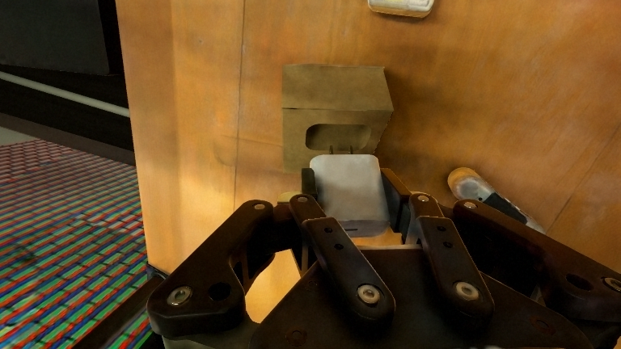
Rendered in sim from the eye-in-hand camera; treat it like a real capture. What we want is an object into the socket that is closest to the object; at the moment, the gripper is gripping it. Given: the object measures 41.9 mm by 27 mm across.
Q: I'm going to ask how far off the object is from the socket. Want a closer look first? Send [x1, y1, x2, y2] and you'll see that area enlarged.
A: [250, 80, 430, 260]
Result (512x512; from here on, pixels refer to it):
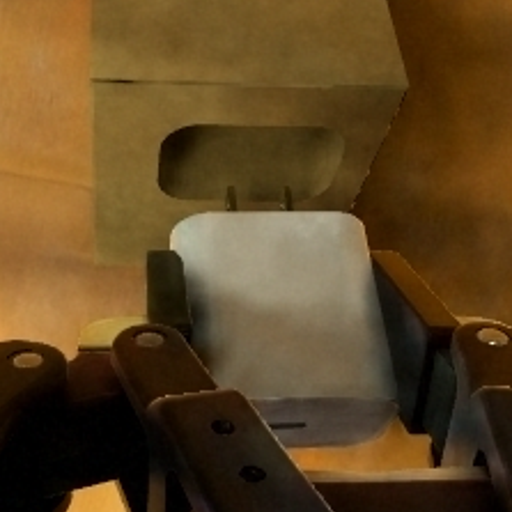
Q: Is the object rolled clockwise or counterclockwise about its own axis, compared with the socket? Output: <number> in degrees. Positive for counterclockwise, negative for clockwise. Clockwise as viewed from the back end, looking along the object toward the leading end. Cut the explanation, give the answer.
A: 2
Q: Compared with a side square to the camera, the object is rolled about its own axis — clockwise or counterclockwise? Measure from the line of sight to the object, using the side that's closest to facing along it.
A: Clockwise
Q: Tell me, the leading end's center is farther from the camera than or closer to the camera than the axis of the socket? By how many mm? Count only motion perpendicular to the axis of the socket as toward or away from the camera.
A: Closer, 0.4 mm
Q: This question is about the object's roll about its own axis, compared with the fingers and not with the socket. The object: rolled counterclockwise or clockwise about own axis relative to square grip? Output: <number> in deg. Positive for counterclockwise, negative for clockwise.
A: 1
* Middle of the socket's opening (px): [249, 165]
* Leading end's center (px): [256, 190]
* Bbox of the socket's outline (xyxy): [157, 124, 345, 201]
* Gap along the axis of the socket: 7.8 mm
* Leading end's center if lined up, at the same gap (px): [252, 192]
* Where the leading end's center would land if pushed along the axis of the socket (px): [253, 164]
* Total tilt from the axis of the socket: 2°
